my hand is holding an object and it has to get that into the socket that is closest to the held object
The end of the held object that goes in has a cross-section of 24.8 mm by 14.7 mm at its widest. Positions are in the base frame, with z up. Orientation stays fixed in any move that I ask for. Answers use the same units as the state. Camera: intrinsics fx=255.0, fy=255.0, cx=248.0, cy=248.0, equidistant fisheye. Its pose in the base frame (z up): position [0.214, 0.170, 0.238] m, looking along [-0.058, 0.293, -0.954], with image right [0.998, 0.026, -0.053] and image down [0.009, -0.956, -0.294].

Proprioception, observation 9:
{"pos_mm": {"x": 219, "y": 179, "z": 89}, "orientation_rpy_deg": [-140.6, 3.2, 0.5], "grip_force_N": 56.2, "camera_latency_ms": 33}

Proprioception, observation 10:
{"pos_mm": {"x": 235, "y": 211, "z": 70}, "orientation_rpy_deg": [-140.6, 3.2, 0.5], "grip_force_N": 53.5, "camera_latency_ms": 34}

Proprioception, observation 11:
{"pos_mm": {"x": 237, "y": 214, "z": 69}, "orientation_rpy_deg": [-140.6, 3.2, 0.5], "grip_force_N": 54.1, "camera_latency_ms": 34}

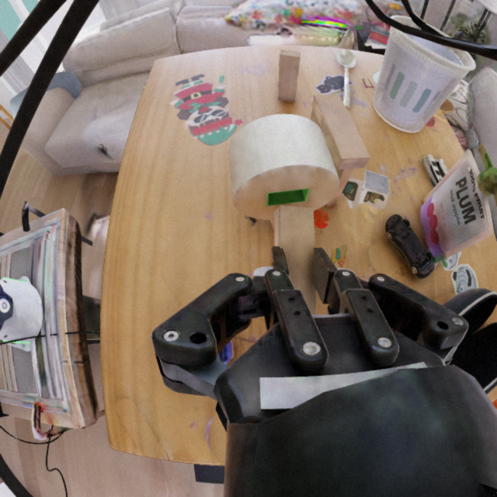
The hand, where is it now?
{"x": 237, "y": 214, "z": 69}
